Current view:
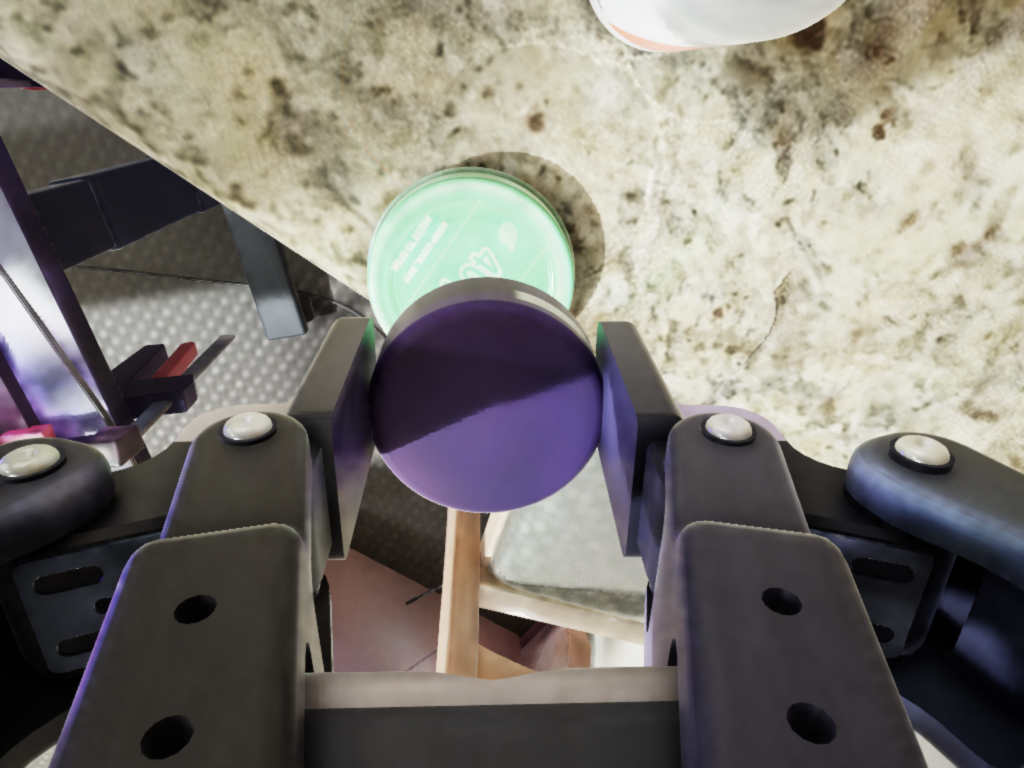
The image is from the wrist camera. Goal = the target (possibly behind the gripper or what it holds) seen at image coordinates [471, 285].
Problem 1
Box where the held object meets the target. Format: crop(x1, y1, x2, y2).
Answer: crop(140, 0, 760, 620)
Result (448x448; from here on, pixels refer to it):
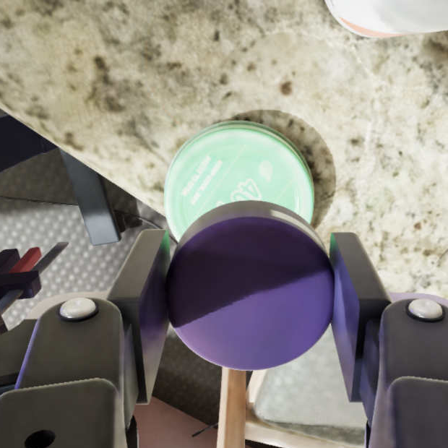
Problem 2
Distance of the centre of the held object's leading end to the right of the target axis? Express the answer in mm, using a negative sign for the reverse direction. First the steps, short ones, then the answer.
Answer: Leading end at [251, 275], target at [239, 205]
Gap along the axis ≈ 102.9 mm
Pushed straight on, it lands at [249, 178]
Its miss has a component of 9.4 px to the right
Scale that way ≈ 2.19 px/mm
Offset = 9.4 / 2.19 = 4.3 mm
Final answer: 4.3
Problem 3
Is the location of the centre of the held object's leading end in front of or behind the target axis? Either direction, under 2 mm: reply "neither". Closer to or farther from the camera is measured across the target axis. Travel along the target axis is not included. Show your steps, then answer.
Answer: Leading end at [251, 275], target at [239, 205]
Gap along the axis ≈ 102.9 mm
Pushed straight on, it lands at [249, 178]
Its miss has a component of 27.5 px toward the viewer
Scale that way ≈ 2.14 px/mm
Offset = 27.5 / 2.14 = 12.9 mm
Final answer: In front
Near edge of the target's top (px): [240, 127]
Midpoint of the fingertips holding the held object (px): [251, 267]
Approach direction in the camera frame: [-0.04, -0.43, 0.90]
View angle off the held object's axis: 26 degrees
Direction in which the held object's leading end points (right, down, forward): [-0.04, -0.43, 0.90]
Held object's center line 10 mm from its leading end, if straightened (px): [251, 293]
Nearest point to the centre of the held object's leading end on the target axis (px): [233, 319]
